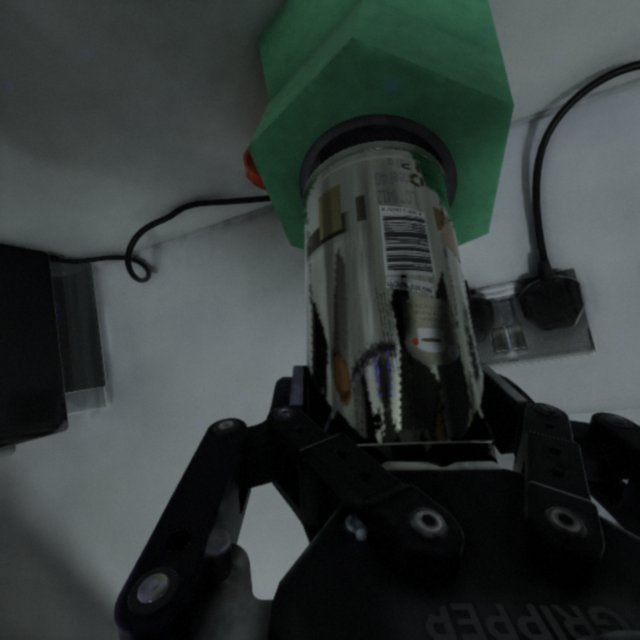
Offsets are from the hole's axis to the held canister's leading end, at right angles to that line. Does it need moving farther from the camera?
Yes.
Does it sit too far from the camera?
No.
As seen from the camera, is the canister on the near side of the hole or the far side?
near
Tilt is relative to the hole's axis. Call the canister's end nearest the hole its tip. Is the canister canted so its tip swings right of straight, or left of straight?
Left
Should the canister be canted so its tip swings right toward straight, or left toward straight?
Right
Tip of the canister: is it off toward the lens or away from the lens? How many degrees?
Toward the lens, 10°
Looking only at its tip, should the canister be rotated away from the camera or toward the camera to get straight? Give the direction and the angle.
Away from the camera, 10°
